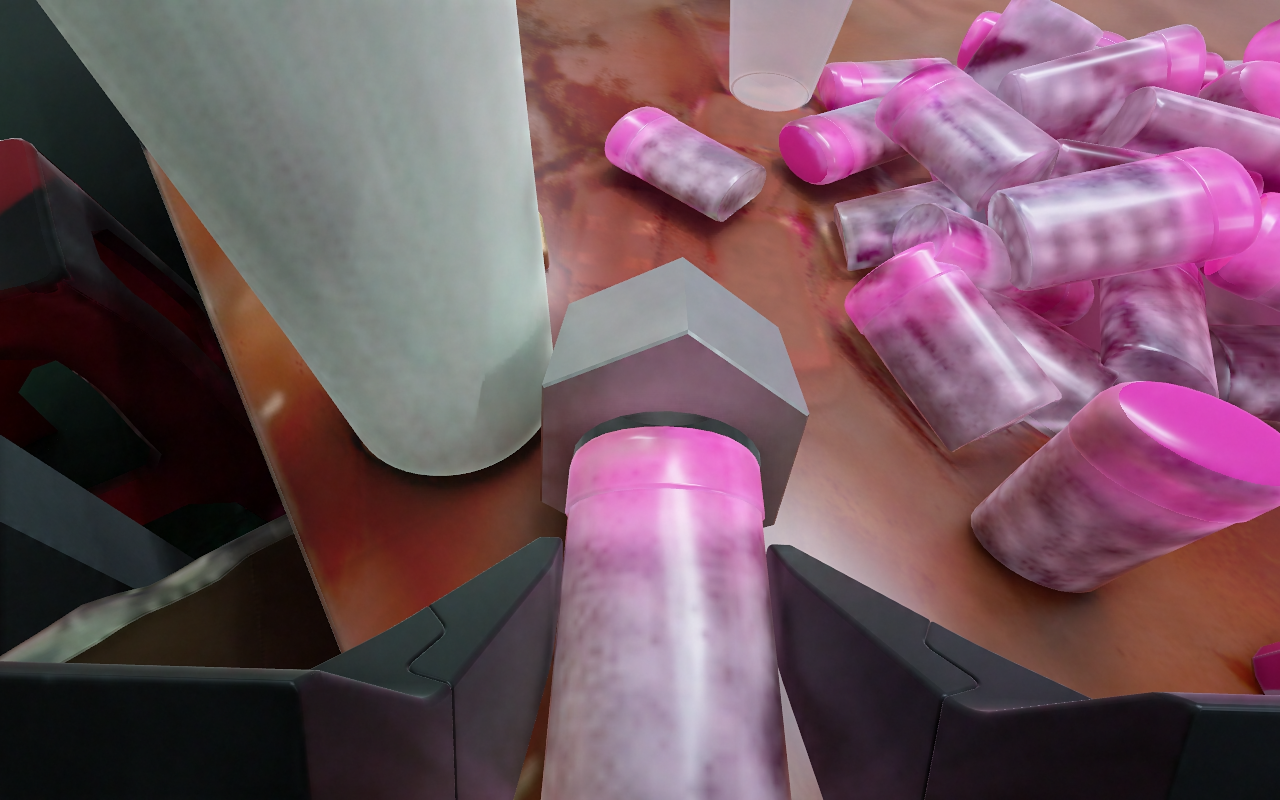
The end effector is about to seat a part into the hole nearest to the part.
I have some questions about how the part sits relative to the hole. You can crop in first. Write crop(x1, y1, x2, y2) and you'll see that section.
crop(340, 180, 960, 800)
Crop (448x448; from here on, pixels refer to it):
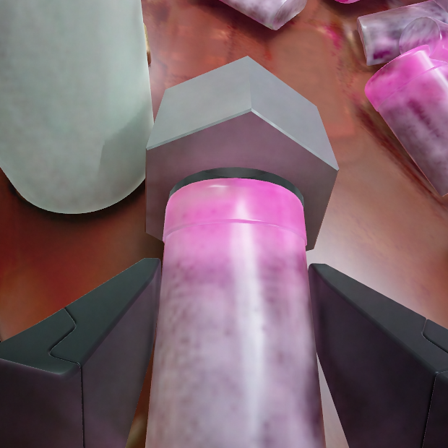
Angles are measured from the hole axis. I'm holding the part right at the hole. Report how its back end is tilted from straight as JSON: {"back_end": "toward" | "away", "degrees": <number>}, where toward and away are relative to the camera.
{"back_end": "away", "degrees": 20}
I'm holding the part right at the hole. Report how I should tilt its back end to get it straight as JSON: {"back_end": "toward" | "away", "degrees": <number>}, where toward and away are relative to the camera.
{"back_end": "toward", "degrees": 20}
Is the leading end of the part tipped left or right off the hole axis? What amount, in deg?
0 degrees
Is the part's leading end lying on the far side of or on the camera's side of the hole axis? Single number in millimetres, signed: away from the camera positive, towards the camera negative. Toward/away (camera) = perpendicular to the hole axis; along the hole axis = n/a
-7.1
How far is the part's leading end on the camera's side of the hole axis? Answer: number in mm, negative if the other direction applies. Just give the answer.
7.1
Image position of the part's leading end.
(234, 194)
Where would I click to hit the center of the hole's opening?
(235, 203)
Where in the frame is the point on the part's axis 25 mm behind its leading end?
(235, 281)
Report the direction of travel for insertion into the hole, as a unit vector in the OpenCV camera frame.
[0.04, -0.55, 0.84]
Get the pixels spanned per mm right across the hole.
3.3
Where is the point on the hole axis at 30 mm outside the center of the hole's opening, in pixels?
(236, 282)
